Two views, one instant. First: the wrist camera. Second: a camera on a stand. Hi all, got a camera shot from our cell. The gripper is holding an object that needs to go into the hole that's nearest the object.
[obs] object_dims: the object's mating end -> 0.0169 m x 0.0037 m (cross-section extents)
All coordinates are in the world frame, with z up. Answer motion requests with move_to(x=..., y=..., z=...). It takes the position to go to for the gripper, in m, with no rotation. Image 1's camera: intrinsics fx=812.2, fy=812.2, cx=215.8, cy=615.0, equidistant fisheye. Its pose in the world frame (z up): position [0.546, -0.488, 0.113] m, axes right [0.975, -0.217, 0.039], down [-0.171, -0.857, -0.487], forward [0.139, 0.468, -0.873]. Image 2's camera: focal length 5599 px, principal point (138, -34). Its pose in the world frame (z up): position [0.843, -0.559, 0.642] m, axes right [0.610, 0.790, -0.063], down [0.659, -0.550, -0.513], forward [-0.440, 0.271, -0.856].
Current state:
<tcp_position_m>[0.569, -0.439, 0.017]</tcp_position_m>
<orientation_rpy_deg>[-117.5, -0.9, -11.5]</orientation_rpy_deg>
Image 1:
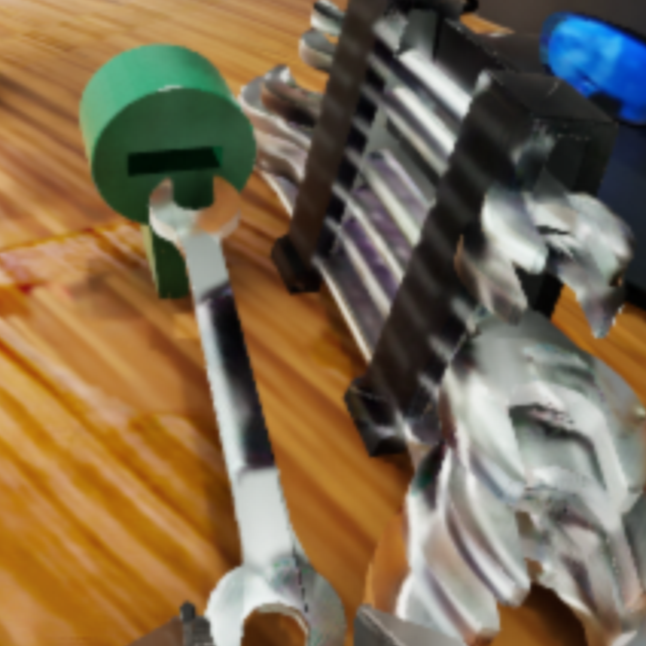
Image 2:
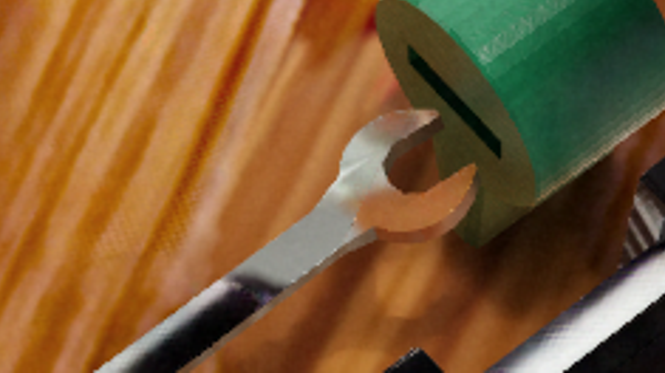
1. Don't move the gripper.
move_to(x=0.569, y=-0.439, z=0.017)
